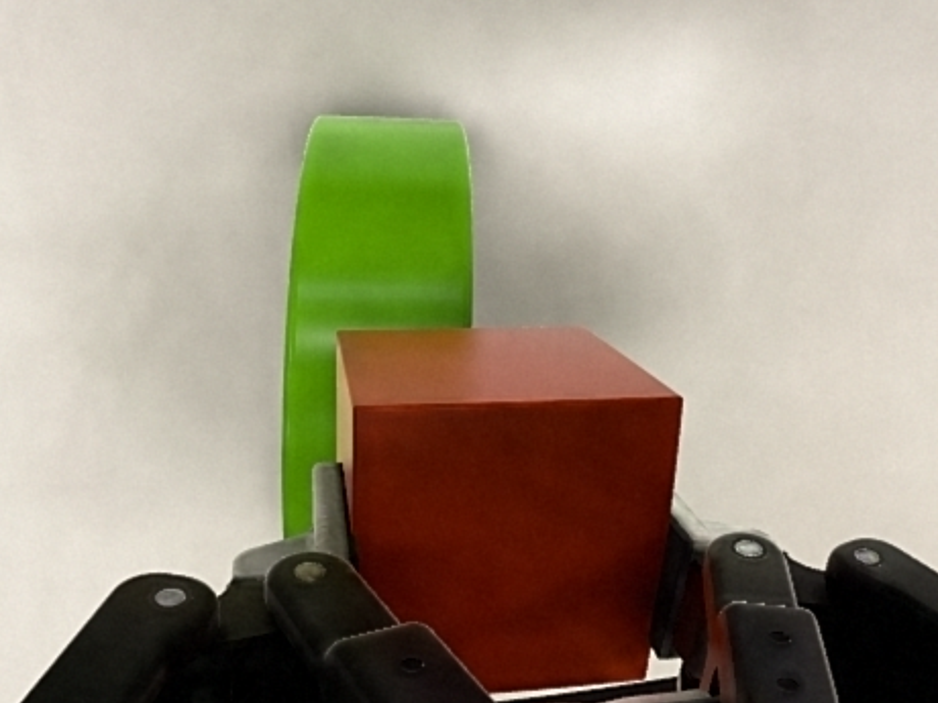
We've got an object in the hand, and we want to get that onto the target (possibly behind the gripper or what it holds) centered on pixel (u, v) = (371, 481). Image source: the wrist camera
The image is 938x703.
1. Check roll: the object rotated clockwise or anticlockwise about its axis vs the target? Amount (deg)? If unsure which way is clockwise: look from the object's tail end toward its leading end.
Anticlockwise, 1.7 degrees

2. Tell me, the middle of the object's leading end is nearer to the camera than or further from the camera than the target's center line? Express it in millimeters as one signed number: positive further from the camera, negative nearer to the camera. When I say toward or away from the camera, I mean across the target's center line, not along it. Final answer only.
-12.8

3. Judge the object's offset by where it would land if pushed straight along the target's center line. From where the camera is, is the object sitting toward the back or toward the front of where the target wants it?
front

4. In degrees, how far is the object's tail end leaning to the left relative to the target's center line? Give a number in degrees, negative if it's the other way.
-7.0

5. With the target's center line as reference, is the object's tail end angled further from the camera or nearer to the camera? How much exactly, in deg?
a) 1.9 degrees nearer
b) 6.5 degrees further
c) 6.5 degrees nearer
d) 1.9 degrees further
c
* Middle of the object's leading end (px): (459,447)
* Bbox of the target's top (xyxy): [280, 427, 467, 533]
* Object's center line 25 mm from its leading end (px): (482,493)
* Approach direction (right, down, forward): [0.11, -0.36, 0.93]
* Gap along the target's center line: 9.3 mm
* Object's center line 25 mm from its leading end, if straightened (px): (465,508)
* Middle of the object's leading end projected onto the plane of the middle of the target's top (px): (457,428)
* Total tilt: 9.6 degrees
